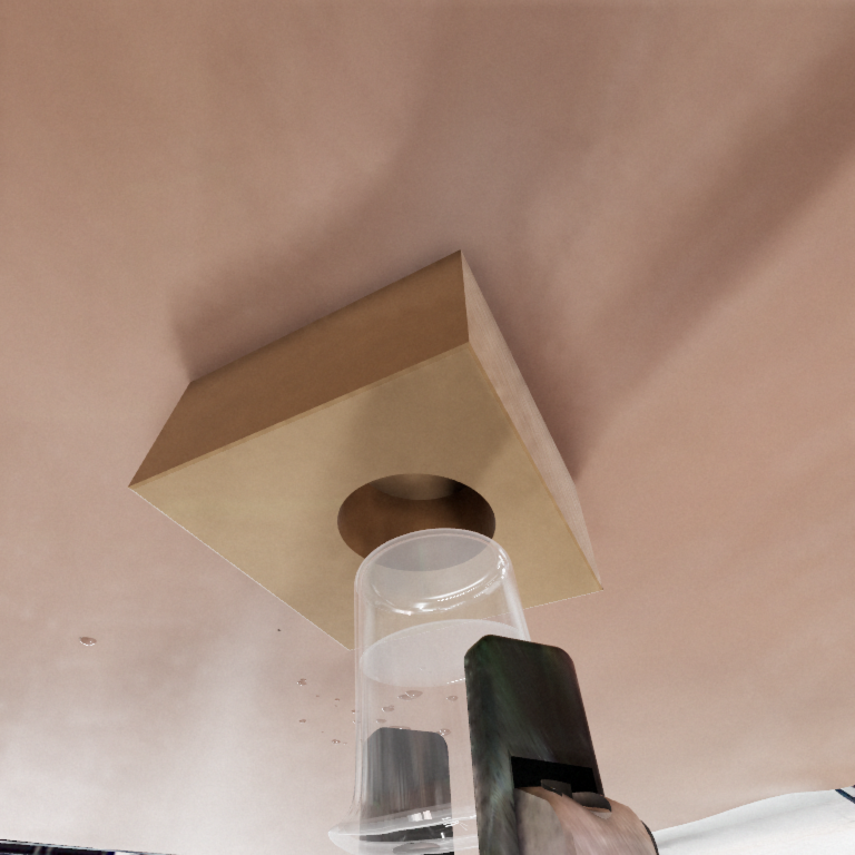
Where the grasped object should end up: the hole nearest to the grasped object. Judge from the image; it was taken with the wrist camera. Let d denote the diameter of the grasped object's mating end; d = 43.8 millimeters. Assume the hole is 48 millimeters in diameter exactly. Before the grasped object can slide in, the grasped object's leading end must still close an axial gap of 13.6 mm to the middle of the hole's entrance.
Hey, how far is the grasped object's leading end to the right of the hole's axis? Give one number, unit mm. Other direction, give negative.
5
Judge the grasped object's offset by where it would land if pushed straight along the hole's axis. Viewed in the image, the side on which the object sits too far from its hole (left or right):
Right
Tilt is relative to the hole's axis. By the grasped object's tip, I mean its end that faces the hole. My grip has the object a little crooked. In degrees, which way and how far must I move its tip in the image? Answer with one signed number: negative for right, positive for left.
-7°
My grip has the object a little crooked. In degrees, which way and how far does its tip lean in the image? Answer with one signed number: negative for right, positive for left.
7°
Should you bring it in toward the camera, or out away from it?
Out away from it
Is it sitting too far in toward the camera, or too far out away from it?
Too far in toward the camera
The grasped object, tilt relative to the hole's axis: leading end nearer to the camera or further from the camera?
Nearer
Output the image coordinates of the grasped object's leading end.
[432, 564]
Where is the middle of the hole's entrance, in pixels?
[416, 527]
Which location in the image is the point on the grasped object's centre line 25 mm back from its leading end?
[443, 654]
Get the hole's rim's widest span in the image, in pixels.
158 px
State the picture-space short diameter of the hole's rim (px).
98 px
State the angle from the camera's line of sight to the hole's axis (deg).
53°
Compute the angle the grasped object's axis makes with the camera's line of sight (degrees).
61°
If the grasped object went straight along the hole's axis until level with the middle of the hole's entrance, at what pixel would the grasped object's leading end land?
[432, 525]
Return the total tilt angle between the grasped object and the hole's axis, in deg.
8°
